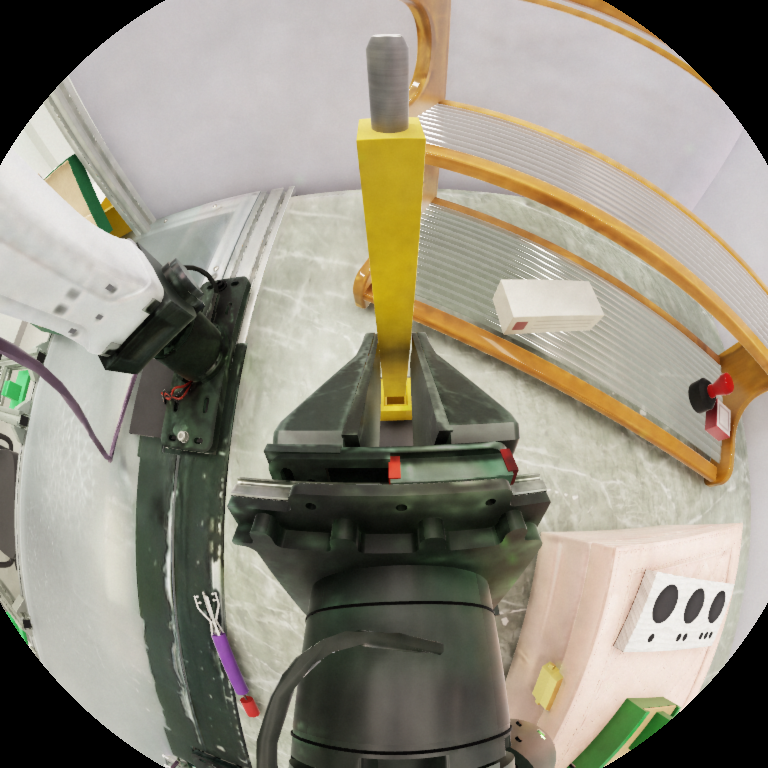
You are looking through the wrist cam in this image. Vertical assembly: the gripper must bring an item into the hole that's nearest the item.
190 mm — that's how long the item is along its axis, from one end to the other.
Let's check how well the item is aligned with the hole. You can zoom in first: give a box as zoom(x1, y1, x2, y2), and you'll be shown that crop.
zoom(330, 330, 430, 430)
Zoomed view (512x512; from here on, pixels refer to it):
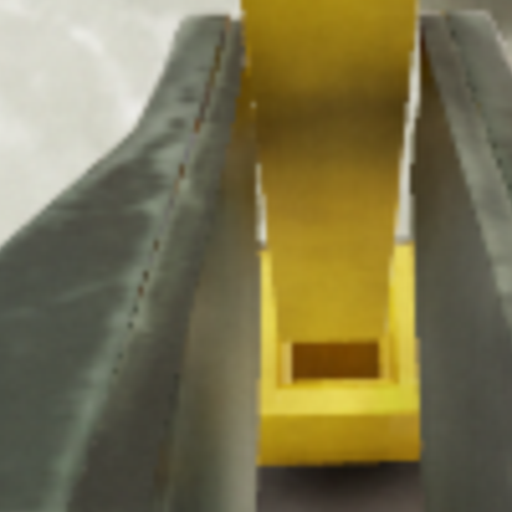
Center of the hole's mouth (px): (335, 328)
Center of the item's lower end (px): (330, 297)
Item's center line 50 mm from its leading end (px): (329, 135)
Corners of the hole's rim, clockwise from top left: (276, 276), (390, 272), (395, 382), (279, 386)
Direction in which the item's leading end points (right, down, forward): [0.03, 0.35, 0.94]
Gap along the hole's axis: 22.1 mm
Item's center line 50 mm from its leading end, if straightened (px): (325, 135)
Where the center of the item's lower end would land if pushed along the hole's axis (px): (331, 348)

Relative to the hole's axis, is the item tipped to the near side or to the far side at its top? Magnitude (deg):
Near side, 0.1°

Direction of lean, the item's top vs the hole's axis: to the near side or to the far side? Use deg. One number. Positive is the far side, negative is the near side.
-0.1

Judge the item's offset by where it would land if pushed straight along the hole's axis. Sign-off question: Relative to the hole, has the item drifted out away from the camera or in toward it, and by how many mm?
In toward the camera, 2.9 mm
